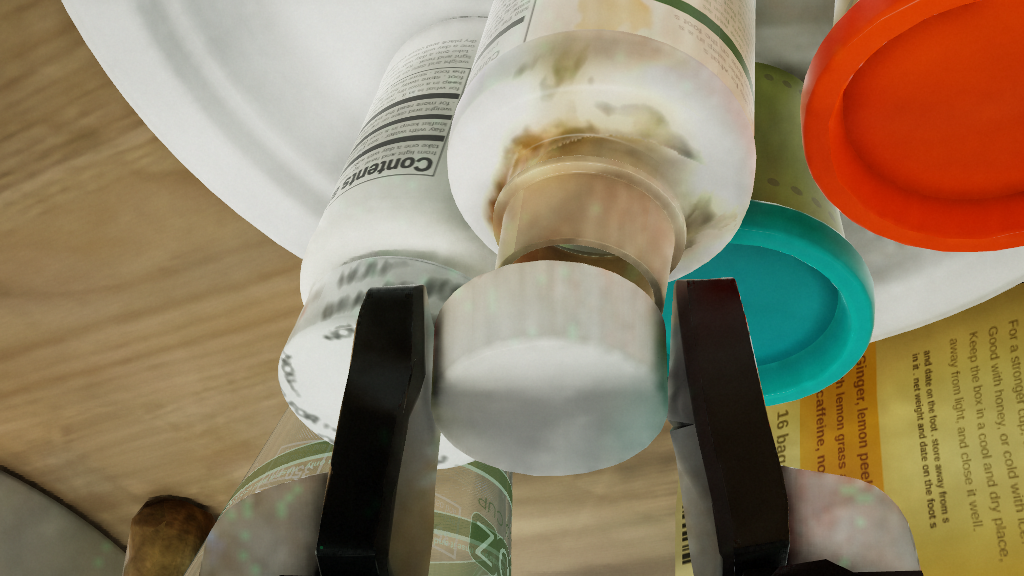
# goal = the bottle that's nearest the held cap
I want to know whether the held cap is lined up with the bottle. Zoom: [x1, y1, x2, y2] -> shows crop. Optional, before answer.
[340, 140, 750, 550]
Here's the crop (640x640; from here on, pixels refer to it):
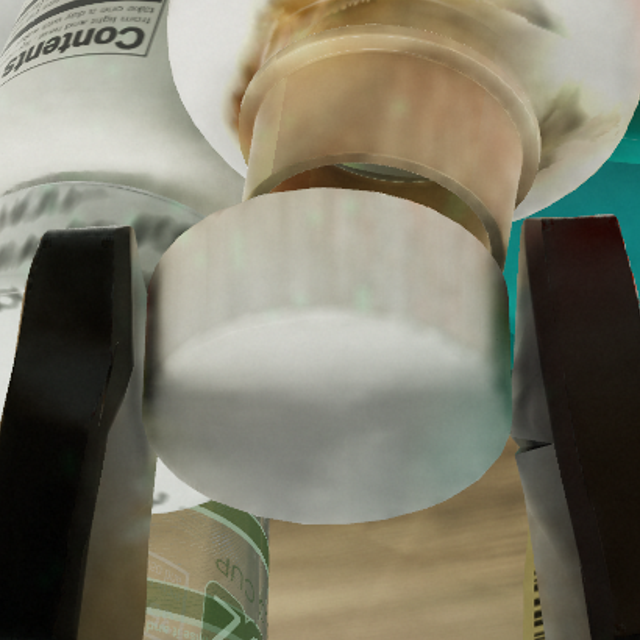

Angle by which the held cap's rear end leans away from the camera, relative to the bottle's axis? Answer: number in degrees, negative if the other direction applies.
-0.7

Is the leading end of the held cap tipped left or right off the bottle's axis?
left

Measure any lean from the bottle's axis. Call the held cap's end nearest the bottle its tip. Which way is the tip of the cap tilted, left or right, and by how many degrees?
Left, 8.3 degrees

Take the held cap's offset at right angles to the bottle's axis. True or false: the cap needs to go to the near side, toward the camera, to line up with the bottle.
False

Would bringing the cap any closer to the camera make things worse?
Yes

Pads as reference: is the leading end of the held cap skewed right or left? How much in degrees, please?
right, 1.2°

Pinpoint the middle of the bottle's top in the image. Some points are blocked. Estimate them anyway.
(369, 249)

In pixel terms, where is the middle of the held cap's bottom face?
(327, 306)

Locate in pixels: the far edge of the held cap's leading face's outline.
(309, 410)

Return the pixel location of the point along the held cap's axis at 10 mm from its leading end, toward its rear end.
(326, 415)

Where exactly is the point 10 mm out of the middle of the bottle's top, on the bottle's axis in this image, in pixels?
(352, 347)

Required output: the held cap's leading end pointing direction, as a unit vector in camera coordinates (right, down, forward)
[0.03, -0.75, 0.66]

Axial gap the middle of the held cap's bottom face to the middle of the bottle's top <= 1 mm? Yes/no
no

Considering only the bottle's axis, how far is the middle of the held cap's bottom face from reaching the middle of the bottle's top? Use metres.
0.0078 m

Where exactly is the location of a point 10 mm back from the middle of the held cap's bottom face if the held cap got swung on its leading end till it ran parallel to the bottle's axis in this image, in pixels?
(306, 413)

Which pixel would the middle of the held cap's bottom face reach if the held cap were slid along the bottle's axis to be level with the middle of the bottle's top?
(342, 230)
